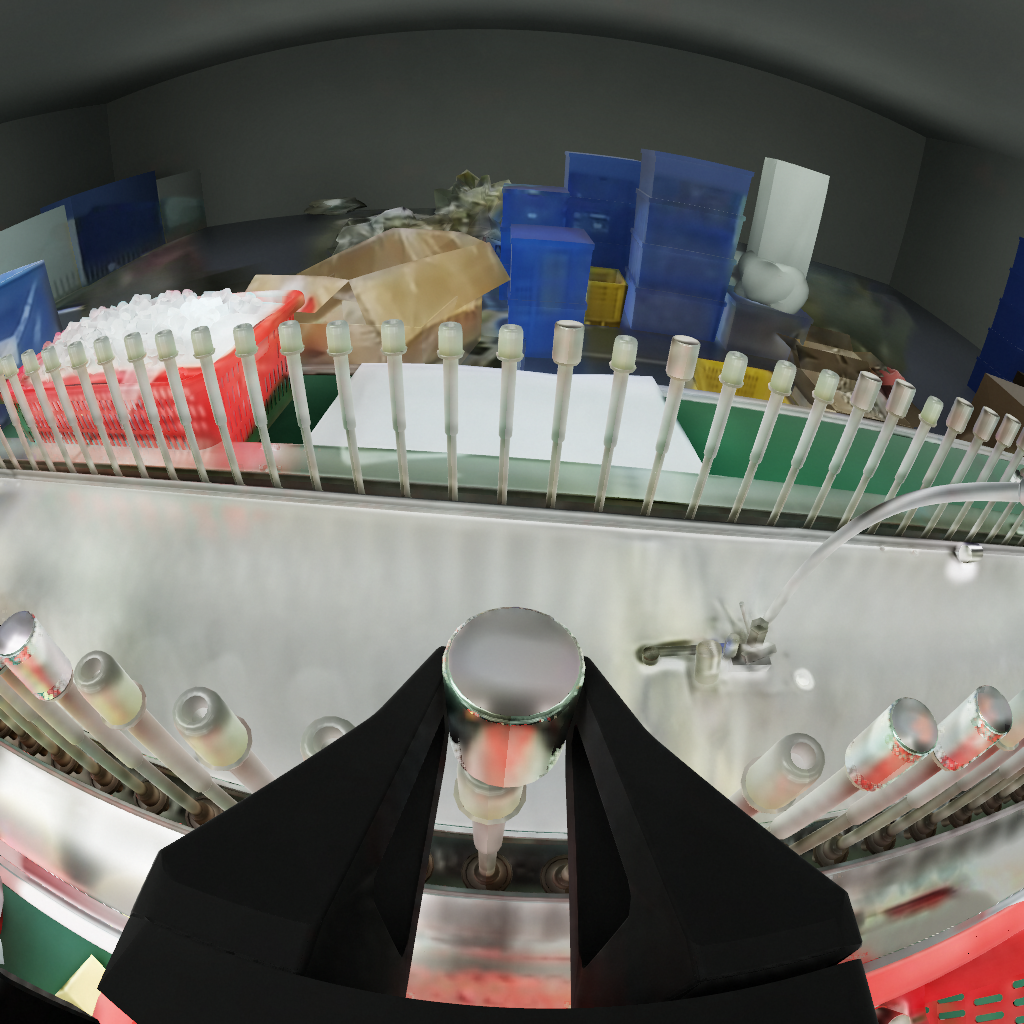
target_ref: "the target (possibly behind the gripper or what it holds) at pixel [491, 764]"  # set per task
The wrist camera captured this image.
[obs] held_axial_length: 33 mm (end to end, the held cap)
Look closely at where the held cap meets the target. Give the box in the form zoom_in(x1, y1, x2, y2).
zoom_in(390, 610, 650, 870)
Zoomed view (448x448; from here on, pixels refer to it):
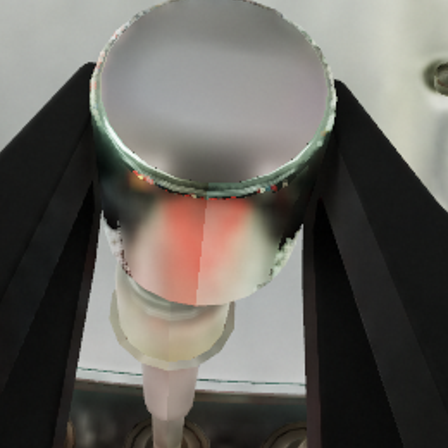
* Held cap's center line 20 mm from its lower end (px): (208, 142)
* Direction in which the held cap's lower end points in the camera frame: [-0.05, 0.76, 0.64]
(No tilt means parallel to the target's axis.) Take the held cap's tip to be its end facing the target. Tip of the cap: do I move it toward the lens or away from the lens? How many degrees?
Away from the lens, 2°
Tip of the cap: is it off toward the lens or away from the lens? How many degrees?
Toward the lens, 2°
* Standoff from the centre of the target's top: 36.5 mm
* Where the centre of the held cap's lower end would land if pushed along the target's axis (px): (192, 299)
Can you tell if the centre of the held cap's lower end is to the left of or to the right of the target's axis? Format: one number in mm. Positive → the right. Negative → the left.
3.4
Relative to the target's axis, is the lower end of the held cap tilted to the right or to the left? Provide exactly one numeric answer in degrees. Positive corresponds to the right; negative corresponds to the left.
0
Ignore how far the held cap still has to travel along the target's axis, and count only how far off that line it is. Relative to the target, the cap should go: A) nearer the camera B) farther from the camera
B
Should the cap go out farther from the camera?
Yes
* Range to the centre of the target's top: 15.6 cm
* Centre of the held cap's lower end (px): (201, 216)
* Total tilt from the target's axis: 2 deg
